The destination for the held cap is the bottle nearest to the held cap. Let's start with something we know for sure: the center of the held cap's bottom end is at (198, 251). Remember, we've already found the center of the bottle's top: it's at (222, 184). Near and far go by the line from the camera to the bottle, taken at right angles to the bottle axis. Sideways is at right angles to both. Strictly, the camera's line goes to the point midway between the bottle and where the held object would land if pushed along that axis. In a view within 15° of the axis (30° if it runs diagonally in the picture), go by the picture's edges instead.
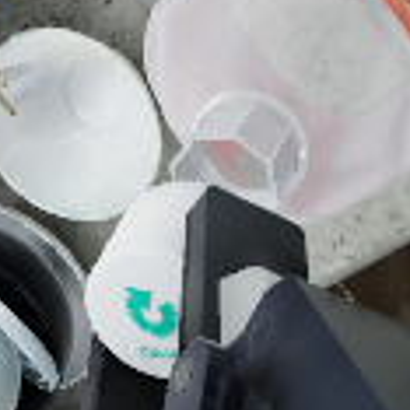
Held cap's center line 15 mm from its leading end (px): (174, 293)
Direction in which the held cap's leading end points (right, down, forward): [0.36, -0.39, 0.85]
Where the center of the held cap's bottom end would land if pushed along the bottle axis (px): (242, 181)
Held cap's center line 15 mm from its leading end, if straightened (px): (171, 292)
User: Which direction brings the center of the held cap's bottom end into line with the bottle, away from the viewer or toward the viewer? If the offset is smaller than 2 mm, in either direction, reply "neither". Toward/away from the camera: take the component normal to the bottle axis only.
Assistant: Away
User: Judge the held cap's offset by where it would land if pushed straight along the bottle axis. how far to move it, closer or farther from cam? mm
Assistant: farther, 3.6 mm
